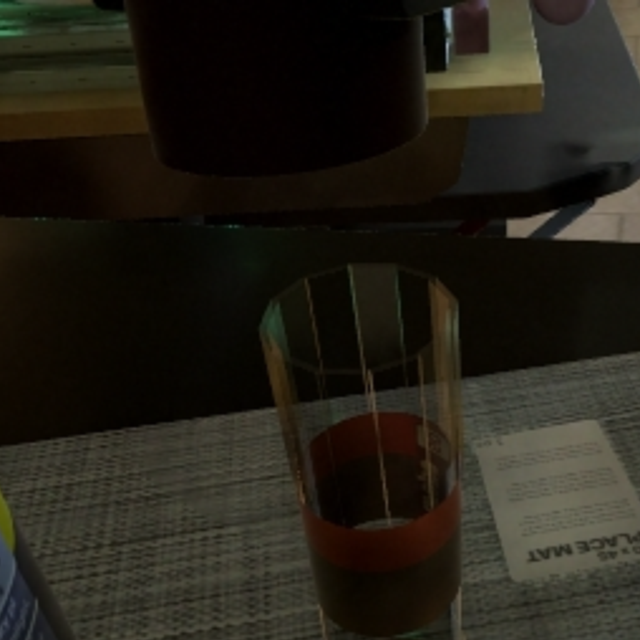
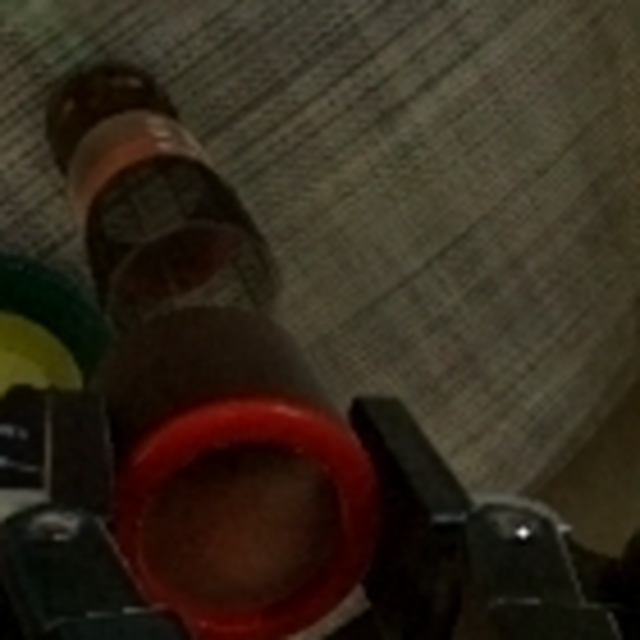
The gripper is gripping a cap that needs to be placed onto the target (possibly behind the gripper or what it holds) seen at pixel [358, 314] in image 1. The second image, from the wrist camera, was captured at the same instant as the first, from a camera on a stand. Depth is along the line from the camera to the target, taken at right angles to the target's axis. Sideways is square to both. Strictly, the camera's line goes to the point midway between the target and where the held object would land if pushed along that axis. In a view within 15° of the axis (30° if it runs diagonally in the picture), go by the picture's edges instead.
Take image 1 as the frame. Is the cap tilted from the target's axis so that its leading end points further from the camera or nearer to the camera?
Nearer
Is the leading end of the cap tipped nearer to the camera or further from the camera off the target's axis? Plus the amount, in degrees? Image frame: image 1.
Nearer, 8°
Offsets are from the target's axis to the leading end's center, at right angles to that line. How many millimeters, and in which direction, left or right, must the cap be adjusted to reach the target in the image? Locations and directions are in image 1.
5.8 mm, right
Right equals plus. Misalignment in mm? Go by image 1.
-5.8 mm
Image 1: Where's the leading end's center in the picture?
[292, 134]
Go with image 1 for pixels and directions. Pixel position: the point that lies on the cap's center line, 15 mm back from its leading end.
[275, 20]
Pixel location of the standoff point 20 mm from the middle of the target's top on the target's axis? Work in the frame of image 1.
[343, 204]
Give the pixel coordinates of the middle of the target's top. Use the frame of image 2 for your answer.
[194, 304]
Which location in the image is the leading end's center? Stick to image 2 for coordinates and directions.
[203, 419]
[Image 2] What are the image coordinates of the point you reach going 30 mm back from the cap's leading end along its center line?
[229, 515]
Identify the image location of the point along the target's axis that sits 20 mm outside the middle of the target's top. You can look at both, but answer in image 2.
[216, 358]
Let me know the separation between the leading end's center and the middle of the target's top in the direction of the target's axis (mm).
32.0 mm
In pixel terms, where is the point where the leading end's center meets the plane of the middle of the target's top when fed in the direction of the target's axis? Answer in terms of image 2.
[169, 325]
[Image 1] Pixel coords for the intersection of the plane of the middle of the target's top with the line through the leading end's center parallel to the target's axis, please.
[323, 321]
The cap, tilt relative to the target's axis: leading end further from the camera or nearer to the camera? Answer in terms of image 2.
Further
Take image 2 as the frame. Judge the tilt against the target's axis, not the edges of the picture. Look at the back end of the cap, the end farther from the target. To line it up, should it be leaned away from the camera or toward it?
Away
